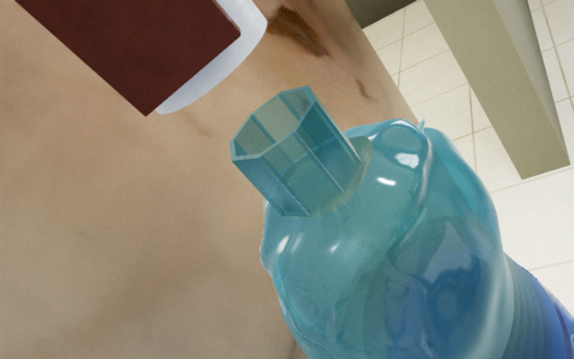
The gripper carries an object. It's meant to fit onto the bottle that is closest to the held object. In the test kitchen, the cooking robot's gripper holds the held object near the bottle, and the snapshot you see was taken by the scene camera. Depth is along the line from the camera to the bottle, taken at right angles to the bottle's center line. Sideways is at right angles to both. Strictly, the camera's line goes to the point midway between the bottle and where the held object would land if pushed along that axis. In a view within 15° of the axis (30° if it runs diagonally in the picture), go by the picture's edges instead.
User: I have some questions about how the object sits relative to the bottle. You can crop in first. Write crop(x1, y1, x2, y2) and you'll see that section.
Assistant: crop(130, 0, 390, 260)
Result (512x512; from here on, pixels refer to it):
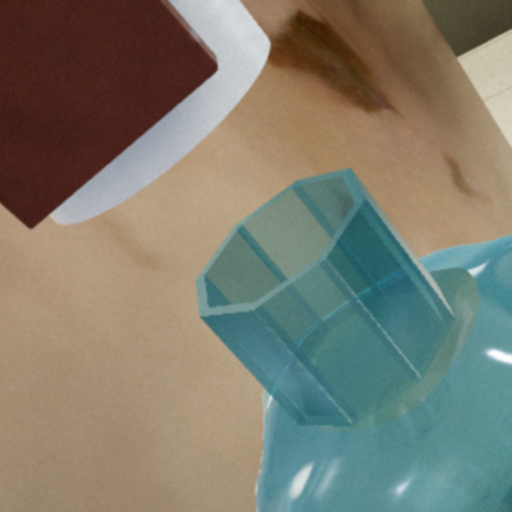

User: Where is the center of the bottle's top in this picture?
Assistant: (276,240)

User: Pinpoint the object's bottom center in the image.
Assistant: (157,126)

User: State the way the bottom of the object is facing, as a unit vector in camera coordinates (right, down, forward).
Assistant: [0.58, 0.66, 0.47]

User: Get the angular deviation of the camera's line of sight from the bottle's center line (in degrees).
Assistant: 66.9°

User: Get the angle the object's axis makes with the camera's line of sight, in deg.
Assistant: 75.9°

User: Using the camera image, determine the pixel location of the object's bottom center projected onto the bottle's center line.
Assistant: (173,115)

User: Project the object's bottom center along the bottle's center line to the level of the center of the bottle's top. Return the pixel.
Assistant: (261,251)

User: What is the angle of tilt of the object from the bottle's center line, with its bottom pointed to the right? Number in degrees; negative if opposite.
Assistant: +0.4

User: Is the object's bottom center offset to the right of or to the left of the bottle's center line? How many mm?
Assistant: left, 2.1 mm
